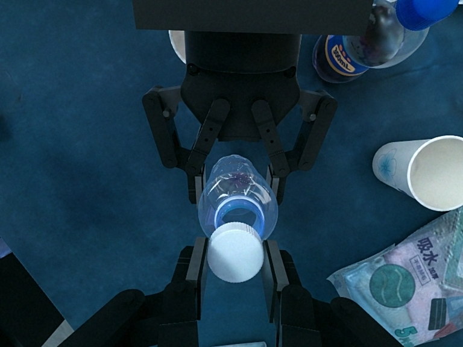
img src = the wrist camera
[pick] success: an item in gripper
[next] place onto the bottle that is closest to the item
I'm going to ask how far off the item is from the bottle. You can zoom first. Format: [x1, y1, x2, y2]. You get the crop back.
[180, 170, 320, 310]
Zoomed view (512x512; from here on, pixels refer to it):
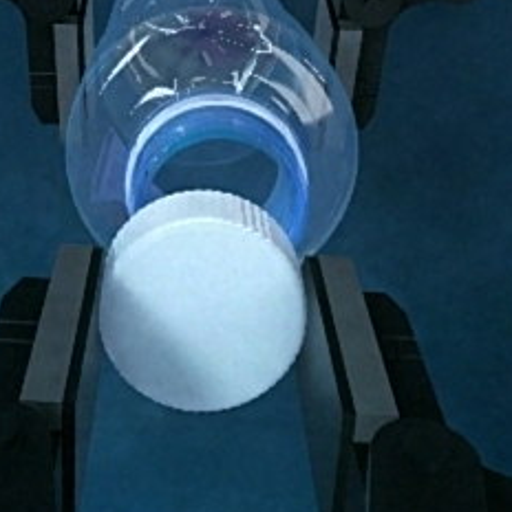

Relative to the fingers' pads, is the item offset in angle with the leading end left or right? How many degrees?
0 deg

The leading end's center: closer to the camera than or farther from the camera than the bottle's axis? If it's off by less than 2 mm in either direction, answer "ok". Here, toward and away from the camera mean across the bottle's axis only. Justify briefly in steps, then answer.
Leading end at (201, 283), bottle at (219, 211)
Gap along the axis ≈ 2.3 mm
Pushed straight on, it lands at (200, 277)
Its miss has a component of 63.9 px farther from the camera
Scale that way ≈ 5.89 px/mm
Offset = 63.9 / 5.89 = 10.8 mm
Answer: Farther

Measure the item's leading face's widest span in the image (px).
198

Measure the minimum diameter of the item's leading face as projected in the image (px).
184

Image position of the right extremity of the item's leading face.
(300, 274)

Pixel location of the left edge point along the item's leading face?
(102, 293)

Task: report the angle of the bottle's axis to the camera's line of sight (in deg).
21

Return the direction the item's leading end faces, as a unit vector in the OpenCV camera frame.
[-0.01, -0.17, 0.99]

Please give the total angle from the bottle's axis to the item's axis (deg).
1
